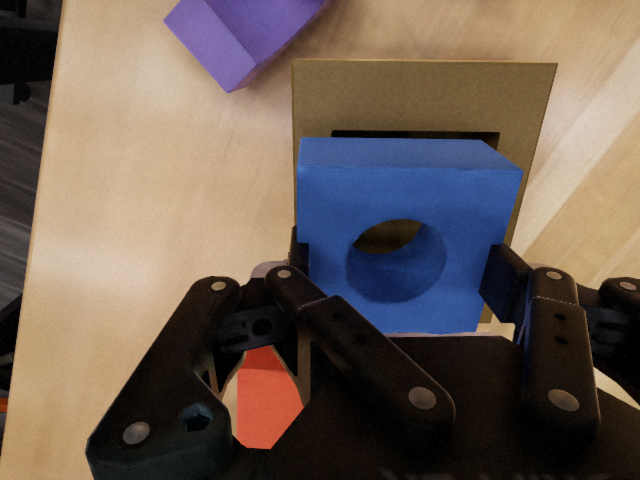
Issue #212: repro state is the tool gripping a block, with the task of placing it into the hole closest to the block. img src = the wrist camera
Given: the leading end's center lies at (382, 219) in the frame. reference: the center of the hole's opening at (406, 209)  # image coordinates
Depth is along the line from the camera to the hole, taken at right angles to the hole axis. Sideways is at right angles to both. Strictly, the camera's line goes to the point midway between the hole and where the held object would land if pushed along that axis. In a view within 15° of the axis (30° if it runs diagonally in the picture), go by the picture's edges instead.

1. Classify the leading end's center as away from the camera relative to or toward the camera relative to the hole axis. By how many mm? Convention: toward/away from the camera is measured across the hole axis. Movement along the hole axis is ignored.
Toward, 6.6 mm

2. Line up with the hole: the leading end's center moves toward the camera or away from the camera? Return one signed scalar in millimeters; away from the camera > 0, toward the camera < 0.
6.6
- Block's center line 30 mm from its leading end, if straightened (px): (392, 250)
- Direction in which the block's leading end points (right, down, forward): [-0.02, -0.50, 0.87]
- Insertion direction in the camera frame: [0.01, -0.44, 0.90]
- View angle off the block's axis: 29°

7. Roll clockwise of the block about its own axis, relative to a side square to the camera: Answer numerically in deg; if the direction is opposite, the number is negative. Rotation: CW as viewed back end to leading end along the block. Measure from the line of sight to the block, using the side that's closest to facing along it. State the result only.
23

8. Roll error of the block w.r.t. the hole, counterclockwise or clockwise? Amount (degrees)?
Clockwise, 1°

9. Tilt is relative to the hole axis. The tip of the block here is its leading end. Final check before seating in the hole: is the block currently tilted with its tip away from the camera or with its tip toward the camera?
It is tilted with its tip 4° toward the camera.

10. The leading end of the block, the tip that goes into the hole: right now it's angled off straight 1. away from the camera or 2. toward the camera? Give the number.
2
